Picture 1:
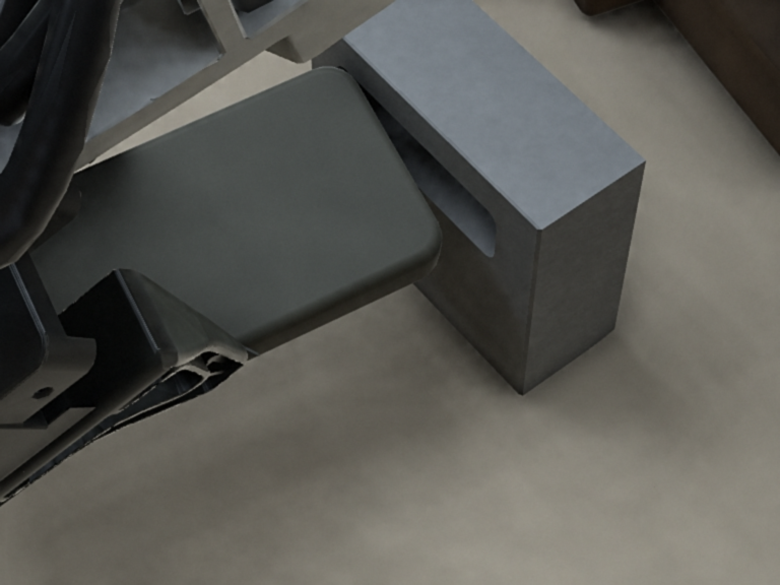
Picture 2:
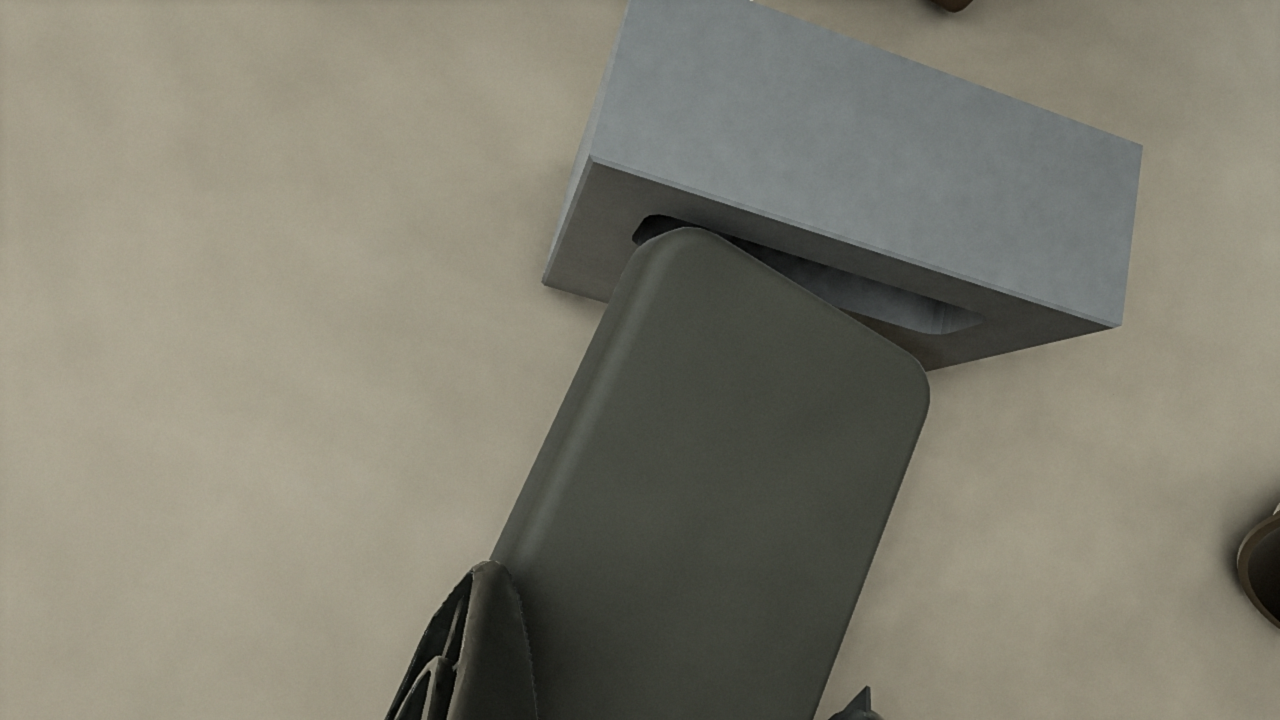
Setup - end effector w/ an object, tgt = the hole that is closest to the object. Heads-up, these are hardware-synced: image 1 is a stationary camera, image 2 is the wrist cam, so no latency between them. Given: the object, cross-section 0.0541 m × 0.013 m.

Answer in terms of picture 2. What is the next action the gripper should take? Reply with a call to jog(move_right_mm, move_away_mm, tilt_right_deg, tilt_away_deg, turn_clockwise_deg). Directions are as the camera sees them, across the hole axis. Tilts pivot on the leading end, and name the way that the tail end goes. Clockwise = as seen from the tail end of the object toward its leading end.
jog(0.5, 2.4, 11, 1, -11)
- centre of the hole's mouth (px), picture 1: (413, 160)
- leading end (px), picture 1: (396, 159)
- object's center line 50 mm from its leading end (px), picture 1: (197, 250)
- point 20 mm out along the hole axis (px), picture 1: (344, 204)
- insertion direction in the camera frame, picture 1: [0.79, -0.51, 0.34]
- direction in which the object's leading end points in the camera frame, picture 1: [0.88, -0.41, 0.22]
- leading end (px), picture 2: (800, 297)
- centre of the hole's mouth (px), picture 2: (807, 279)
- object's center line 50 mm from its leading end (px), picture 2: (674, 598)
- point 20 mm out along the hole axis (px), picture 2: (783, 399)
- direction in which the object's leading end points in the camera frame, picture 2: [0.41, -0.90, 0.18]
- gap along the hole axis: 3.9 mm
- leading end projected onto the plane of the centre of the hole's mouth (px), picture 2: (805, 274)
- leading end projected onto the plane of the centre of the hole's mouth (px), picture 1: (410, 151)
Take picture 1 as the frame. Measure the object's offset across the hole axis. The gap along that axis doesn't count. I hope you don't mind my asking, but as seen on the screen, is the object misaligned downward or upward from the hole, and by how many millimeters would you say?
Upward, 2.2 mm
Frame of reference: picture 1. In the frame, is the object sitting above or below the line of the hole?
Above
